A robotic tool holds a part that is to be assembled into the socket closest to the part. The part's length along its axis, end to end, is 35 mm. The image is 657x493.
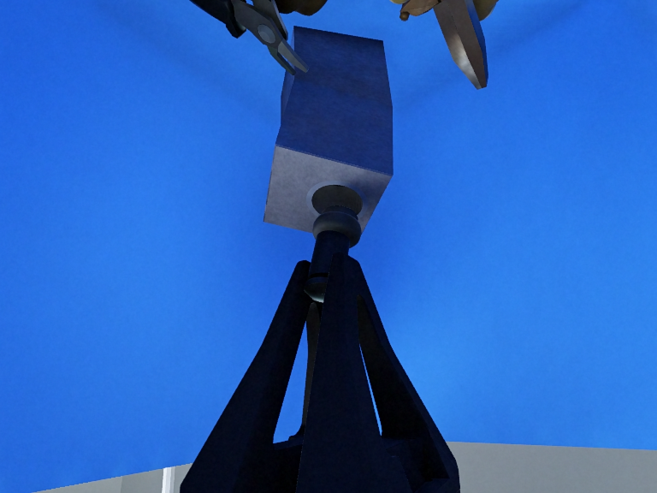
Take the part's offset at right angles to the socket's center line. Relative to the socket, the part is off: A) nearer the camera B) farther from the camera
A

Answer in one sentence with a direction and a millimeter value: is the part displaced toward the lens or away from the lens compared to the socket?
It is displaced 2.0 mm toward the lens.

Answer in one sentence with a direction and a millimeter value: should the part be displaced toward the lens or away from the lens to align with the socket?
It should be displaced 2.0 mm away from the lens.

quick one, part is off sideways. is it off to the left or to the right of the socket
to the right

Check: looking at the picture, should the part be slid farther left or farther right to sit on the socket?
Farther left
